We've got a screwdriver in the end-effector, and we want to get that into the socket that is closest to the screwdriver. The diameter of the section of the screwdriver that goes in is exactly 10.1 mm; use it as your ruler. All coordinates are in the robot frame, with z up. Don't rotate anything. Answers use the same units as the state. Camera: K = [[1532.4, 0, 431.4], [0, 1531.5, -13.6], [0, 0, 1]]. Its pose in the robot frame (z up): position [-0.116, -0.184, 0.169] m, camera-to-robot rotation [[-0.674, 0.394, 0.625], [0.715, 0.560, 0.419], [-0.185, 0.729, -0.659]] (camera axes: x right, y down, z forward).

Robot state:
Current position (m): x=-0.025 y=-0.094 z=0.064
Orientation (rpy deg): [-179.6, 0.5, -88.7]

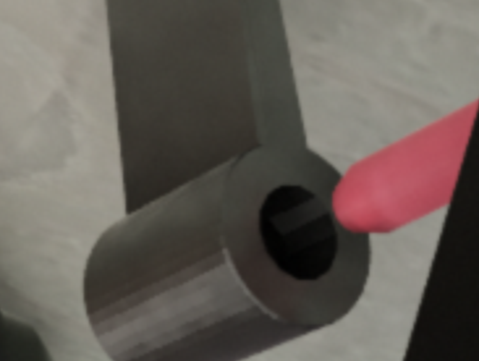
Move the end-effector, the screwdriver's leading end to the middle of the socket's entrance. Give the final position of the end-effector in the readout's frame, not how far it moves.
x=-0.019 y=-0.097 z=0.068

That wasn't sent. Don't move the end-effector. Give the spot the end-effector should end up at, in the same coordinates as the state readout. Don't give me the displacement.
x=-0.025 y=-0.094 z=0.064
